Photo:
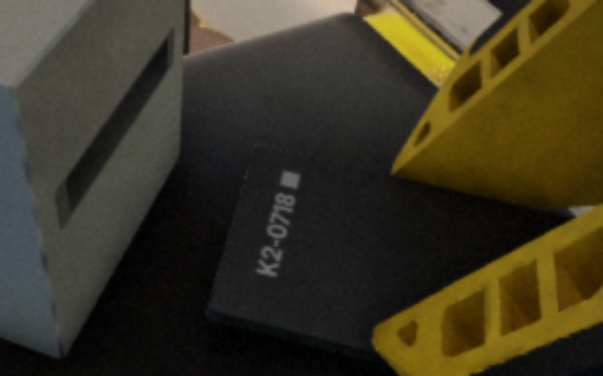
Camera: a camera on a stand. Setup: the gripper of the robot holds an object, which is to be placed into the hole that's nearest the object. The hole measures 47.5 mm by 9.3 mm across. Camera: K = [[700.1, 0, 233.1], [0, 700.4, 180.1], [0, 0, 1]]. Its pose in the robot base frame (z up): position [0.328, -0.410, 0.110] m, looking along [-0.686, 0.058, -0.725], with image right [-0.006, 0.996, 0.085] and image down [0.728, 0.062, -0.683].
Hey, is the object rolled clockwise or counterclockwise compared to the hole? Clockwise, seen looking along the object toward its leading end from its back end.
counterclockwise
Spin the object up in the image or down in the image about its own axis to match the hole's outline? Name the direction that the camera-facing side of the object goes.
up
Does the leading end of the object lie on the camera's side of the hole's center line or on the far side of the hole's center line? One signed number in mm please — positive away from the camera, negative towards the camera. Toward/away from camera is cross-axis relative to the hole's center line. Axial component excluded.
23
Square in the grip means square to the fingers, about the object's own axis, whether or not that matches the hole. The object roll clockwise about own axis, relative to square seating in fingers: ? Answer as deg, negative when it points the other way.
-13
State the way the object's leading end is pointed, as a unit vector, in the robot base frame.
[-0.23, -0.97, 0.00]
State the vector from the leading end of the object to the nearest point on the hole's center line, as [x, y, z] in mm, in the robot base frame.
[3.8, -1.2, 27.7]
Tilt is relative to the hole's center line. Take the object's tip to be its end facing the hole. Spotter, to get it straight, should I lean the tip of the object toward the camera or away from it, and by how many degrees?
Away from the camera, 3°
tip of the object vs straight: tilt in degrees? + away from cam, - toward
-3°
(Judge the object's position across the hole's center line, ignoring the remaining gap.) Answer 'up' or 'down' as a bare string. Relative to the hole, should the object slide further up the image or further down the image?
up
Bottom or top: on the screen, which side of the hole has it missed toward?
bottom
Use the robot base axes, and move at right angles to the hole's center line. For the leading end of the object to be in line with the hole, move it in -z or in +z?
+z
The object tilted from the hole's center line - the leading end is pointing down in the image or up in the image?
down
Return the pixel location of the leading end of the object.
(231, 226)
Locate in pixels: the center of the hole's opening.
(123, 118)
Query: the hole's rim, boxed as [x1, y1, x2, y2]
[65, 37, 167, 214]
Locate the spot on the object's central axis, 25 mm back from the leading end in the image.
(338, 252)
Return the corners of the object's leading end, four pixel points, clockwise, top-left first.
(255, 142), (253, 155), (206, 319), (206, 309)
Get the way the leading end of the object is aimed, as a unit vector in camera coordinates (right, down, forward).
[-0.97, -0.23, 0.10]
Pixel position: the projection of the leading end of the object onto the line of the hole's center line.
(237, 151)
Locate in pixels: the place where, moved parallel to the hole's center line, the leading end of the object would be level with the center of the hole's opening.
(133, 195)
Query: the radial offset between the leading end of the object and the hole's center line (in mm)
28
